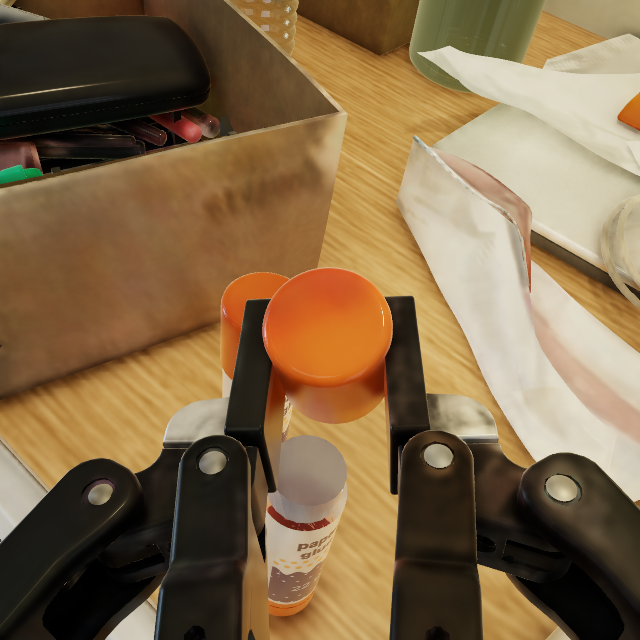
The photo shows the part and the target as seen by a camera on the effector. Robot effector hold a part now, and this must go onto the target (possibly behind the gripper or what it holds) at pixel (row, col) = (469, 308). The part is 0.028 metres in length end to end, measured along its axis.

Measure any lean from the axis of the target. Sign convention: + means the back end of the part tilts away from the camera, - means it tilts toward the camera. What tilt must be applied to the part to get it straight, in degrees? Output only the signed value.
+18.8
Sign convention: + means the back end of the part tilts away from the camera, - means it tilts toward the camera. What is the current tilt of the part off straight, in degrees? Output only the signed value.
-18.8
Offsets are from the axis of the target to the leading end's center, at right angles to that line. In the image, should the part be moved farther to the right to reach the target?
No
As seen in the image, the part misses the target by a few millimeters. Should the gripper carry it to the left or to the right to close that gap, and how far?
To the left, 1.0 mm
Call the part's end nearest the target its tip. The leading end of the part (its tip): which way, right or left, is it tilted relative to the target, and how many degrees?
Right, 7.9°
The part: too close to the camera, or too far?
Too far
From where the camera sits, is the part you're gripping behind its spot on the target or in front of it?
Behind
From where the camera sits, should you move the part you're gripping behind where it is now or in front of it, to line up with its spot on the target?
In front
